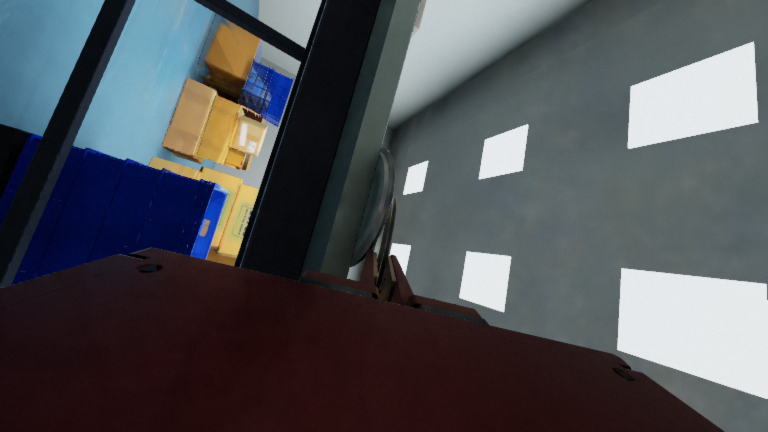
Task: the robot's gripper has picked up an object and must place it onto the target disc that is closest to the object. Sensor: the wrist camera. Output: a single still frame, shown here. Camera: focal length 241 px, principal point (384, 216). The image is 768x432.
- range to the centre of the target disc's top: 18.7 cm
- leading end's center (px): (373, 252)
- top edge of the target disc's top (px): (377, 148)
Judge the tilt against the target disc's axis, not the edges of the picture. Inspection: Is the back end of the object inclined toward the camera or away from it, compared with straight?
The back end is inclined 23° toward the camera.
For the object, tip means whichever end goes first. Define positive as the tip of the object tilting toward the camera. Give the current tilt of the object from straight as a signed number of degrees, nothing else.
-23
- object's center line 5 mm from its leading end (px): (379, 253)
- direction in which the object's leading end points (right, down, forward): [-0.96, -0.25, -0.09]
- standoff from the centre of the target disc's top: 19.7 mm
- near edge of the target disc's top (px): (391, 208)
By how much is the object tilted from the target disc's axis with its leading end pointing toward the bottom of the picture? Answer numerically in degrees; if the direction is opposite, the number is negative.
2
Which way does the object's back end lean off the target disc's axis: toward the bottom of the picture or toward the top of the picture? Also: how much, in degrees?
2° up
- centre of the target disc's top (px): (360, 206)
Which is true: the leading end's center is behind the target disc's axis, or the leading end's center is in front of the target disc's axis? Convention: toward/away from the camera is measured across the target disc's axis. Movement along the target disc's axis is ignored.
in front
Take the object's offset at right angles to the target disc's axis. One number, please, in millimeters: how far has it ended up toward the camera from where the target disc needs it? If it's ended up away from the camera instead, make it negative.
+3.5 mm
